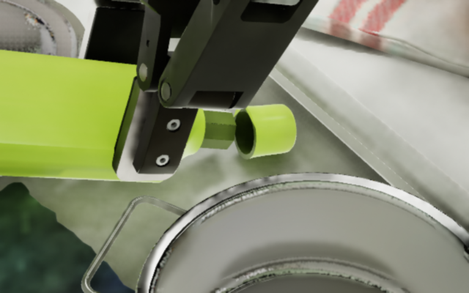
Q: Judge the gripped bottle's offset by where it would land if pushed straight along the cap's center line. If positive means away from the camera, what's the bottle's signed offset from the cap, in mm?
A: +6.3 mm
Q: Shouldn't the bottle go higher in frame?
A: No
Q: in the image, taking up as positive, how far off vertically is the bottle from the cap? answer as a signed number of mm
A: +1.6 mm
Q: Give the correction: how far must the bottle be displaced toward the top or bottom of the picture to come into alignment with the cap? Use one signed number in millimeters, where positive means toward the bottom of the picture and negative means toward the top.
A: +1.6 mm
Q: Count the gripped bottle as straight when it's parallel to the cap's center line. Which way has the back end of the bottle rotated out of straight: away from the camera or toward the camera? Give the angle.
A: Toward the camera, 7°
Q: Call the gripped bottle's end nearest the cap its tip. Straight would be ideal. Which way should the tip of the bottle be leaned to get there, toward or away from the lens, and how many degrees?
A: Toward the lens, 7°
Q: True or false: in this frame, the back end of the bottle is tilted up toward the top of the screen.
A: True
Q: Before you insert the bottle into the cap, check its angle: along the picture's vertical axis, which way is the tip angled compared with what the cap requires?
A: Down
